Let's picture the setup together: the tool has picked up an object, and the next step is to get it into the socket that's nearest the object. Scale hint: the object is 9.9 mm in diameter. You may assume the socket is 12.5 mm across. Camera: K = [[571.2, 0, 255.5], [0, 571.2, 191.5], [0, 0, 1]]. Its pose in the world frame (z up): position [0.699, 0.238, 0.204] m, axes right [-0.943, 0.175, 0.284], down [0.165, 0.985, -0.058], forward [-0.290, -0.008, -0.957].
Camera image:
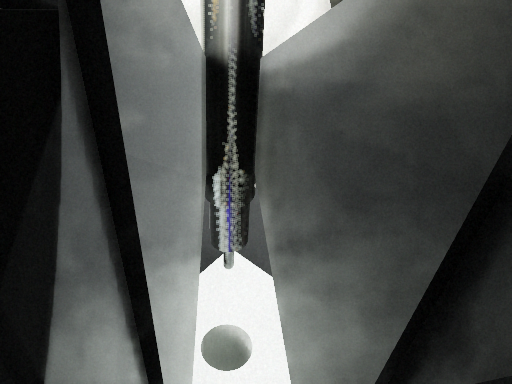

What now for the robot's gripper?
Tilt the object's rear end 4° nearer to the camera, pivoting on its leading end. Move the object 5.3 mm nearer to the camera. Then guide it straight in.

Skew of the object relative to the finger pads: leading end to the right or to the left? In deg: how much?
0°

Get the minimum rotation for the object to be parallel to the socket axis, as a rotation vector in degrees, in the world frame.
[-4, 1, 1]

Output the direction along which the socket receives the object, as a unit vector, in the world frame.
[-0.04, 0.68, -0.73]

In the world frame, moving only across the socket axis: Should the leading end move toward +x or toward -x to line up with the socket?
+x

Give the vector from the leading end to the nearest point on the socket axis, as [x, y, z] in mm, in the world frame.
[1.5, 3.8, 3.4]

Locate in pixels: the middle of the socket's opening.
(226, 346)

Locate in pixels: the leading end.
(228, 267)

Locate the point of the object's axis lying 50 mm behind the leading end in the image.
(232, 59)

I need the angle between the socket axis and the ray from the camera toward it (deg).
30°

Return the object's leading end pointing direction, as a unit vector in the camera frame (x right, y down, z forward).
[-0.05, 0.75, 0.66]

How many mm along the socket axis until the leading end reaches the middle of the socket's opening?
24.2 mm

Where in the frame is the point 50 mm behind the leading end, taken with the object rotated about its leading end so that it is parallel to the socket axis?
(234, 70)

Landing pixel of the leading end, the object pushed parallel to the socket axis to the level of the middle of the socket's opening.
(226, 327)
